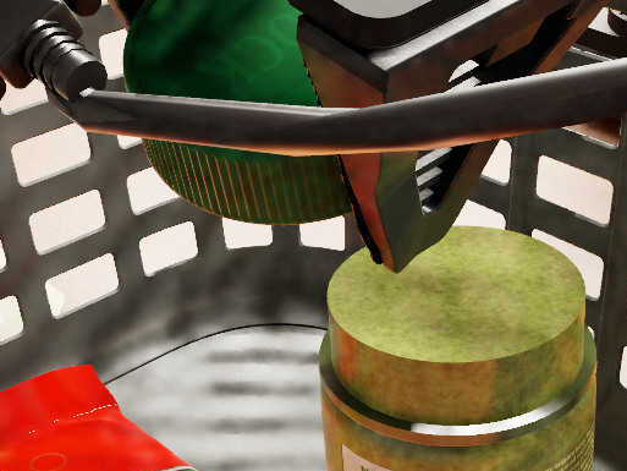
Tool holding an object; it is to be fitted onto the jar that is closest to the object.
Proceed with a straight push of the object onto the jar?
No. Swing the object's tail end 3° right and 21° away from the camera, pivoting on its lower end. Move the object 33.0 mm right. Then guide it straight on.
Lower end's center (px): (298, 104)
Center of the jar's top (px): (455, 287)
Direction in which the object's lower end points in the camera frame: [0.09, 0.59, 0.80]
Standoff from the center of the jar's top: 47.2 mm
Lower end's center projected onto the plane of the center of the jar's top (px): (313, 292)
